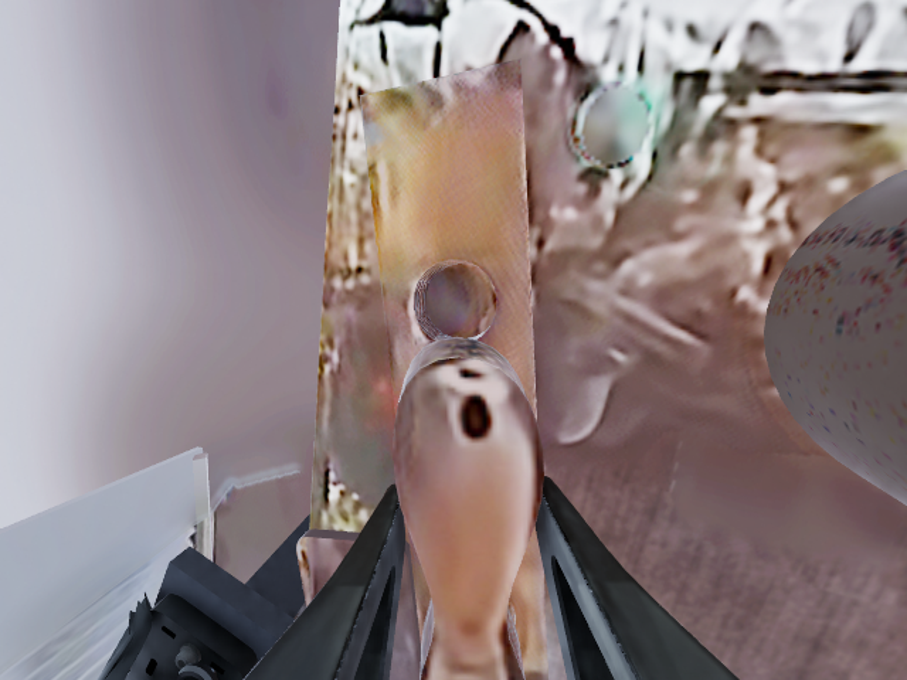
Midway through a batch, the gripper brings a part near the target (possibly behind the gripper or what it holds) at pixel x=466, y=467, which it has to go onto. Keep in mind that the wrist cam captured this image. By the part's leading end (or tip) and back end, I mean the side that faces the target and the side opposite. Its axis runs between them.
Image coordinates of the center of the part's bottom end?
(462, 516)
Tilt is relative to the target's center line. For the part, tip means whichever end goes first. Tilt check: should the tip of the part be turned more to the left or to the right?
right
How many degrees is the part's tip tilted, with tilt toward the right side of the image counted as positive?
-9°
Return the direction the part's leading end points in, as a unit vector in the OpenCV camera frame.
[0.03, -0.15, 0.99]
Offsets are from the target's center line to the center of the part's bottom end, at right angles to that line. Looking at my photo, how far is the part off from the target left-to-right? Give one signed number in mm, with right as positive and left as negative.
+2.9 mm
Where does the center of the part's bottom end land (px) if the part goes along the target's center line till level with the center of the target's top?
(474, 468)
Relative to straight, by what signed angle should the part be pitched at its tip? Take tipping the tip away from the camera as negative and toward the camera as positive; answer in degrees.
+3°
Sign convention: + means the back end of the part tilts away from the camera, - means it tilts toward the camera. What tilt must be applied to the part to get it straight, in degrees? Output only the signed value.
+3
